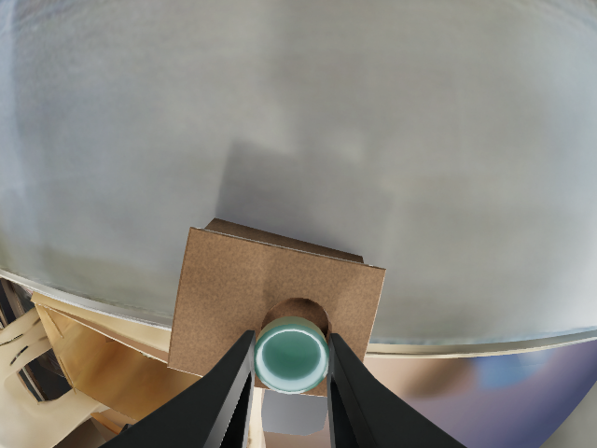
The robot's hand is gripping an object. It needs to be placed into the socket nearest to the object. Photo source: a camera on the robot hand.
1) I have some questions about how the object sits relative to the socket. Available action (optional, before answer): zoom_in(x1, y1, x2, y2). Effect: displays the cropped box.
zoom_in(210, 250, 360, 400)
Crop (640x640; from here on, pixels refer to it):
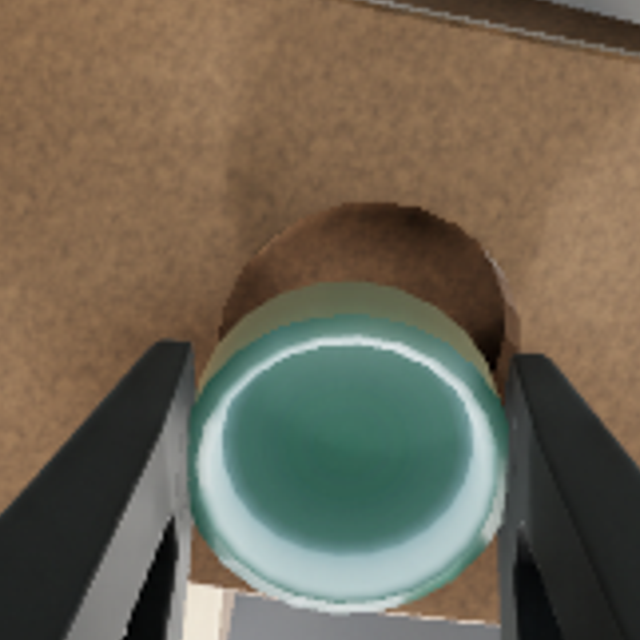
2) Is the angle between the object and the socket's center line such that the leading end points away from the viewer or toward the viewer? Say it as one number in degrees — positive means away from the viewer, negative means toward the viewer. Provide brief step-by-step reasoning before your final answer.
If it were straight, the object would be seen about 22° from end-on
It's seen about 21° from end-on
Its rear end leans 22 - 21 = 1° toward the viewer, so its leading end points away from the viewer
Final answer: 1
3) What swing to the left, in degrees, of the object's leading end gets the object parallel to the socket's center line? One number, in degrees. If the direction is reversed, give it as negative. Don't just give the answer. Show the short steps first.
Leading end at (346, 425)
10 mm back along its center line: (347, 466)
If it were straight, that would be at (358, 466)
The difference has a component of 10.0 px to the left
At about 11.89 px/mm, that's 10.0 / 11.89 = 0.8 mm
Its rear end leans asin(0.8 / 10) = 5° that way, so its leading end points to the right
Final answer: 5
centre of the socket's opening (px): (371, 349)
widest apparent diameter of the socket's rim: 305 px
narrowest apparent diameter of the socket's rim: 283 px
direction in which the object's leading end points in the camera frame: [-0.03, 0.05, 1.00]
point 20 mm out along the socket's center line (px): (398, 421)
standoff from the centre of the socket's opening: 8.7 mm
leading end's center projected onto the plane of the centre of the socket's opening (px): (338, 393)
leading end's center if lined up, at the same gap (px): (382, 378)
